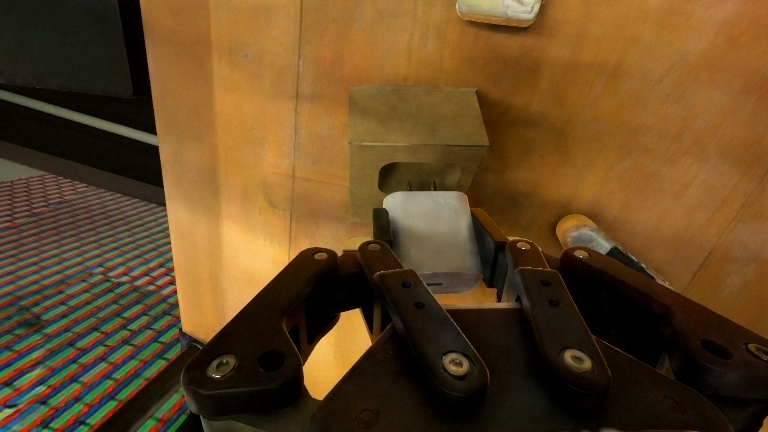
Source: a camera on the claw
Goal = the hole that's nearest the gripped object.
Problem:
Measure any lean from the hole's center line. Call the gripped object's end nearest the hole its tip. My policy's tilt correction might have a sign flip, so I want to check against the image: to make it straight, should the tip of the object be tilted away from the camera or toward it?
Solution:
The tip should be tilted toward the camera.
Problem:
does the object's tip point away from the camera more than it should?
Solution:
yes
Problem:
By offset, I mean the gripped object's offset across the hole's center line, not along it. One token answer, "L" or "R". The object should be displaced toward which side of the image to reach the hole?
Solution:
L
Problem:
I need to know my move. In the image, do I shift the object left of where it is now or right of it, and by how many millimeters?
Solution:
Left of it, 1 mm
